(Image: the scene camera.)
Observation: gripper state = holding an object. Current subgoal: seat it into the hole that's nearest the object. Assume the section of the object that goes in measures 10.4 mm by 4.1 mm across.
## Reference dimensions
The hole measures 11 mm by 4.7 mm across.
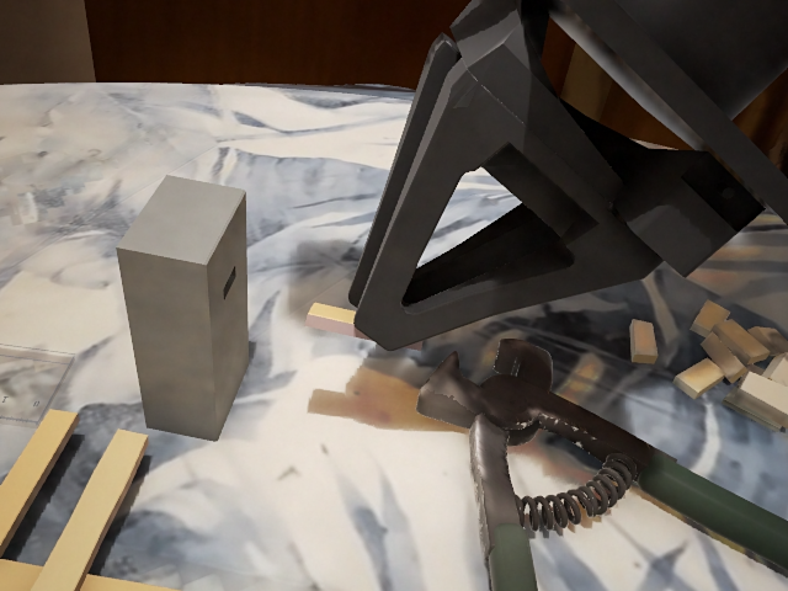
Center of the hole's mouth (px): [229, 282]
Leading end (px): [307, 313]
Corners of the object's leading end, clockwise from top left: [310, 300], [307, 313], [304, 325], [307, 312]
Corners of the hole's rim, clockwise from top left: [235, 264], [235, 276], [223, 301], [223, 289]
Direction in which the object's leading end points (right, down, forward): [-0.97, -0.22, -0.10]
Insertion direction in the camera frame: [-0.98, -0.19, 0.03]
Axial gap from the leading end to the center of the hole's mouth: 23 mm
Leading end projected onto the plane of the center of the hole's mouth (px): [230, 298]
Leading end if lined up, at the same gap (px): [308, 297]
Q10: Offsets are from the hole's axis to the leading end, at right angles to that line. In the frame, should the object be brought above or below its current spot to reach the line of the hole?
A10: Above
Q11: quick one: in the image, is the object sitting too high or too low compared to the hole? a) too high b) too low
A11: b
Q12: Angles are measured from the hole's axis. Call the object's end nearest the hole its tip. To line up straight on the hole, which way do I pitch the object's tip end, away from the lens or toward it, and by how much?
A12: Away from the lens, 8°
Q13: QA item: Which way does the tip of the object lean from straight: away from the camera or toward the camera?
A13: The tip leans 8° toward the camera.
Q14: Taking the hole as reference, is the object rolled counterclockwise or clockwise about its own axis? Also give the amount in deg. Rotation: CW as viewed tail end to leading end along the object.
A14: 24° clockwise
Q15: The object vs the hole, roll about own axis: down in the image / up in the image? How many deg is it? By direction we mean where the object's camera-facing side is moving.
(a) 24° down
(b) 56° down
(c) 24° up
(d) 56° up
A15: c
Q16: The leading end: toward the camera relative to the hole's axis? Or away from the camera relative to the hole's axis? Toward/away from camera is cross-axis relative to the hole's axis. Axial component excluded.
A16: Away
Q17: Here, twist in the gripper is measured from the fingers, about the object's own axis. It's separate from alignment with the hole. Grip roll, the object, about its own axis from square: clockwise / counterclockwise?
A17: Clockwise
